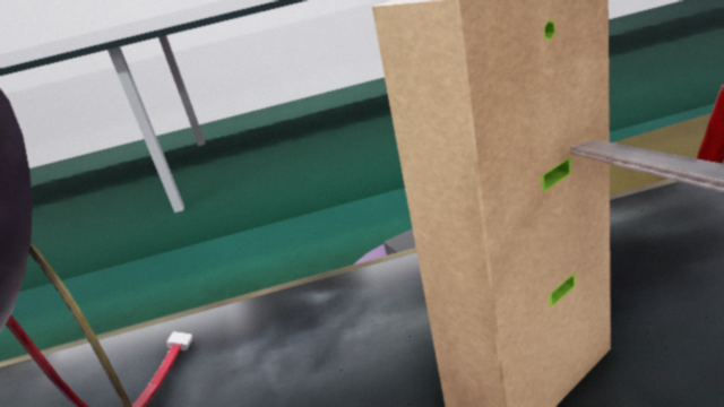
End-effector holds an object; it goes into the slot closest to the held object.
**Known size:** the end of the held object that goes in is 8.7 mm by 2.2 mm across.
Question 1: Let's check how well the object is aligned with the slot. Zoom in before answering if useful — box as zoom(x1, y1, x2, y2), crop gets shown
zoom(434, 0, 724, 290)
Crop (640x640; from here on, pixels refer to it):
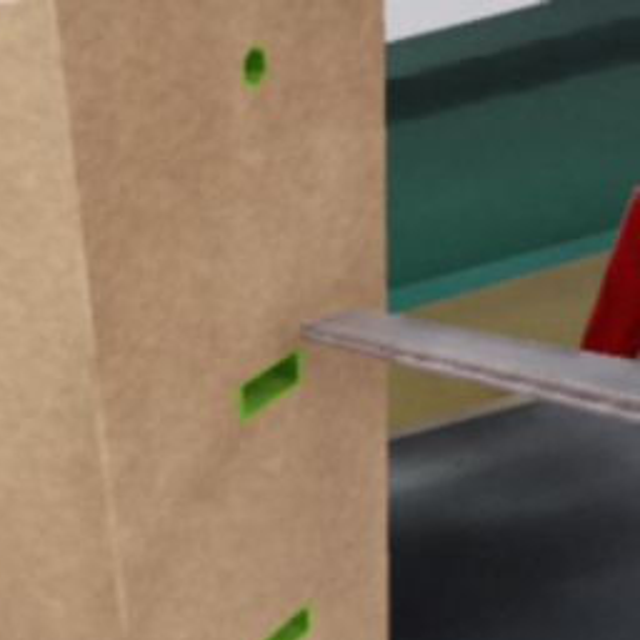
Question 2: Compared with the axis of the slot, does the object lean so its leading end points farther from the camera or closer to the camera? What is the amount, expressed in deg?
10 degrees farther
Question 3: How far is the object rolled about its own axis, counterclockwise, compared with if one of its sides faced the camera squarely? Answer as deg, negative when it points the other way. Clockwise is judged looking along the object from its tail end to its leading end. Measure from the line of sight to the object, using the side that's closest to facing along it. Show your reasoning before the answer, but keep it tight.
Across its leading end, its midline runs from x=326, y=332 to x=328, y=313
Square to the camera, that would run from x=324, y=332 to x=330, y=313
So it's rolled about 19° counterclockwise
Answer: 19
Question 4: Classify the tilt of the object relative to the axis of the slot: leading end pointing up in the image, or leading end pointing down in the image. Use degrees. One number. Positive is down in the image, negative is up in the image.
-4
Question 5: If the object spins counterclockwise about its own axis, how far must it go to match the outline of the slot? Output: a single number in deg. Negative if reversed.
9
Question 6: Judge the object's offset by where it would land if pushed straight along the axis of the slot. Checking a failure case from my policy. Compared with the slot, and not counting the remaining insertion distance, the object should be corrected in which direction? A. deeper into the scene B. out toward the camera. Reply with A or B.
B
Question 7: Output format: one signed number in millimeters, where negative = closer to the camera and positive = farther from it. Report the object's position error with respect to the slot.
0.8
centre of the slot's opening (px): x=270, y=384
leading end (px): x=327, y=323
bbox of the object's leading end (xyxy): [297, 306, 356, 340]
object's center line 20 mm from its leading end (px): x=507, y=363
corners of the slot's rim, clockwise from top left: x=242, y=386, x=296, y=350, x=297, y=381, x=244, y=418
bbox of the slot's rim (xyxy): [242, 350, 297, 418]
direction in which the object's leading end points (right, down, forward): [-0.47, -0.27, 0.84]
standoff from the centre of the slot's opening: 4.3 mm
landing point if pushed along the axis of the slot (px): x=289, y=317
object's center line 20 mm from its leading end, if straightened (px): x=530, y=353
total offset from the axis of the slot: 7.4 mm
